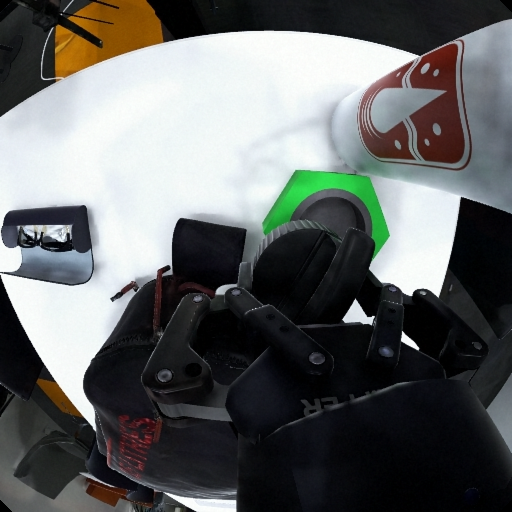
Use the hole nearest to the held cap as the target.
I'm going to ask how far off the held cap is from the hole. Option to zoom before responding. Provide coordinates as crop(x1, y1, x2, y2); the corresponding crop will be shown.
crop(130, 120, 400, 390)
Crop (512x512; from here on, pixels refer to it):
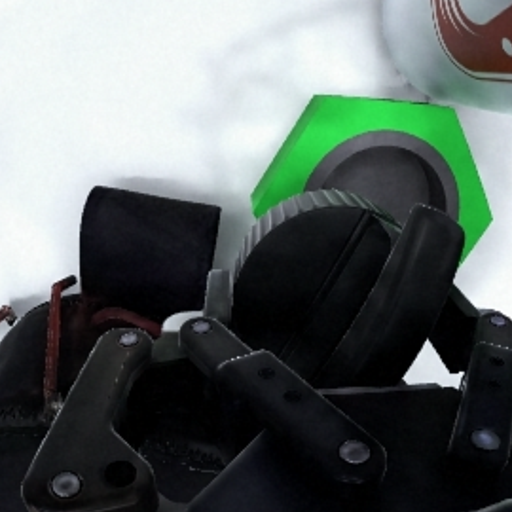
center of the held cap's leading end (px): (323, 274)
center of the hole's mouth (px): (383, 215)
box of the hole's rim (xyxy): [314, 146, 446, 279]
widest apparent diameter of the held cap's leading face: 175 px
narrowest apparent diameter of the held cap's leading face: 156 px
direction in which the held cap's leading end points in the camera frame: [0.00, -0.39, 0.92]
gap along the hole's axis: 53 mm
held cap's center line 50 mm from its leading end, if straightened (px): (352, 346)
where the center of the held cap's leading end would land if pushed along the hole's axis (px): (304, 230)

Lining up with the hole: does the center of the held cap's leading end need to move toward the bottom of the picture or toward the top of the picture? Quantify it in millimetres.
up, 8 mm
